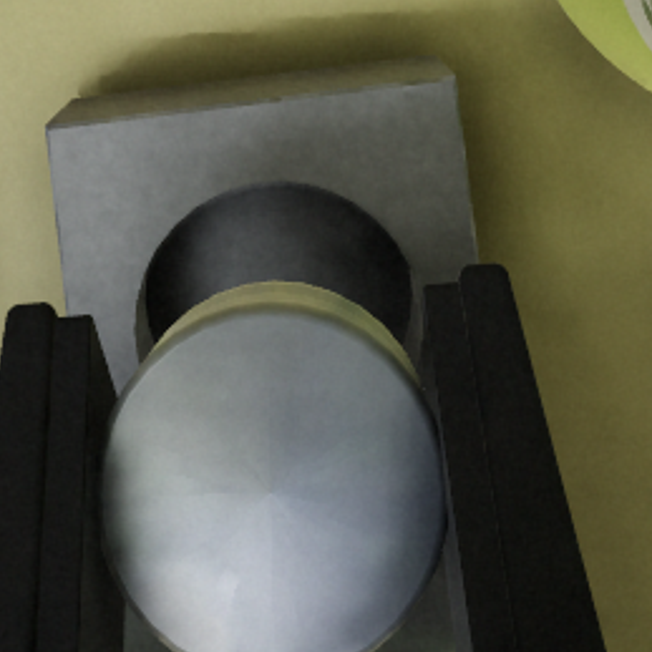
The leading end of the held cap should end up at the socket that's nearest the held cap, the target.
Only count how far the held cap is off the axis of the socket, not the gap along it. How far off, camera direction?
4.0 mm too far from the camera.

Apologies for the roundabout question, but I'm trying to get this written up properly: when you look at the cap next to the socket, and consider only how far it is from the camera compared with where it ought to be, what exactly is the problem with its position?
It's too far from the camera

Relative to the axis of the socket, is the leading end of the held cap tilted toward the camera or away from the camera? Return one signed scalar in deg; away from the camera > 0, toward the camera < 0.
8.7
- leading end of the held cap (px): (278, 438)
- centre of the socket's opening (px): (278, 326)
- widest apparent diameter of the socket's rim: 292 px
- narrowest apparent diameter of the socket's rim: 286 px
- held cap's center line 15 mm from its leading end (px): (273, 473)
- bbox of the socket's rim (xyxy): [134, 181, 422, 472]
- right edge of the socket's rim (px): (423, 326)
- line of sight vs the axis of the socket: 15.6 deg

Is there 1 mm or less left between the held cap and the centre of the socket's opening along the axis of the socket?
no
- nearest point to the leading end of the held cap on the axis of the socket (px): (278, 395)
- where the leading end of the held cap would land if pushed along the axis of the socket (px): (278, 364)
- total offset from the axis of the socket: 4.0 mm
